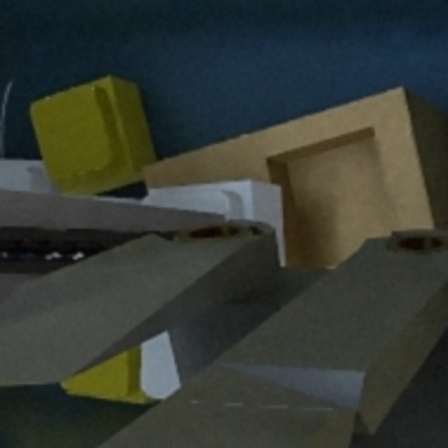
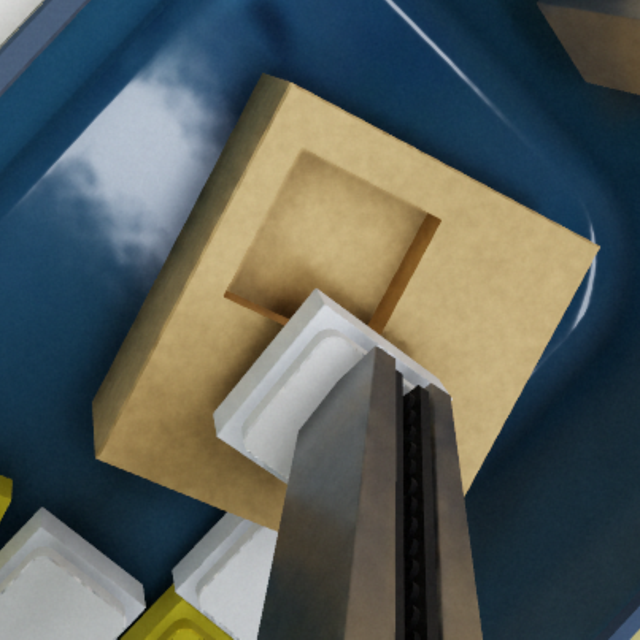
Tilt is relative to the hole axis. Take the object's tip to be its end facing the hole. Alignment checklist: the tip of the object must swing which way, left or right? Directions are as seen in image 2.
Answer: left

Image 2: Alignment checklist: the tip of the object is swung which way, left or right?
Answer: right

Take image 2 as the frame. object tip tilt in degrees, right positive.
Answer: 4

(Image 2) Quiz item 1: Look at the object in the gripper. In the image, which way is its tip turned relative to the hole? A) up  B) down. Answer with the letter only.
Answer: A

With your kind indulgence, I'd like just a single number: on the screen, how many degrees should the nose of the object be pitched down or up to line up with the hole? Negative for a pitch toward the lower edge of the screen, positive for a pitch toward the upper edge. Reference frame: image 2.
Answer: -3°

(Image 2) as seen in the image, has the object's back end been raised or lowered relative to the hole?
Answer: it's been lowered.

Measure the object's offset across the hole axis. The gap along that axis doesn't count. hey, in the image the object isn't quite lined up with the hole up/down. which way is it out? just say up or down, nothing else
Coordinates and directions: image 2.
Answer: down

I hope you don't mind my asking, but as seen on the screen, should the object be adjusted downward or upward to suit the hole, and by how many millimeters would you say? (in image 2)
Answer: Upward, 24.5 mm

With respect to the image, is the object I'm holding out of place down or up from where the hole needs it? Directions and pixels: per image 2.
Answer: down

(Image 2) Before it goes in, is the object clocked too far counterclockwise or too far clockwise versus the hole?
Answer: clockwise

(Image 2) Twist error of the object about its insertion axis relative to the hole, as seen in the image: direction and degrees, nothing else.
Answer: clockwise 10°

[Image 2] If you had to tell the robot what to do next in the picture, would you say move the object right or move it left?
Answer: I'd say move it right.

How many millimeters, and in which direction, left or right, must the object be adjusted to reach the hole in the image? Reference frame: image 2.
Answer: 3.9 mm, right

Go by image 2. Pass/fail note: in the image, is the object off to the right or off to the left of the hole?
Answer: Off to the left
